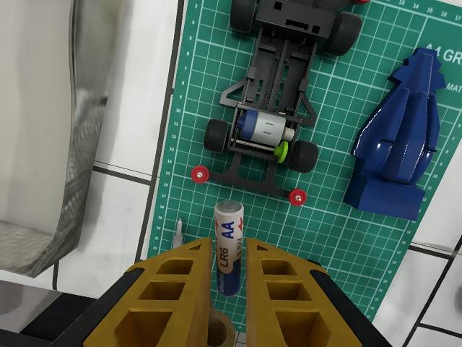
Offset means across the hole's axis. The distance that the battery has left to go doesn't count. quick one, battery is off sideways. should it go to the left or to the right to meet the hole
to the left
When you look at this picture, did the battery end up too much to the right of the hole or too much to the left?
right
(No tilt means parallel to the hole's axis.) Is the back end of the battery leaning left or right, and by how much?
Left, 10°
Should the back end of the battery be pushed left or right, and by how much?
Right, 10°
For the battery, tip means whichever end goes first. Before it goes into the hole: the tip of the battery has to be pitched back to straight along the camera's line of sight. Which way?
Toward the lens
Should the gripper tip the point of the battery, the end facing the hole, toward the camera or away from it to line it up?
Toward the camera
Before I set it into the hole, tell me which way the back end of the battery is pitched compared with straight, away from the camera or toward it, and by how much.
Toward the camera by 11°
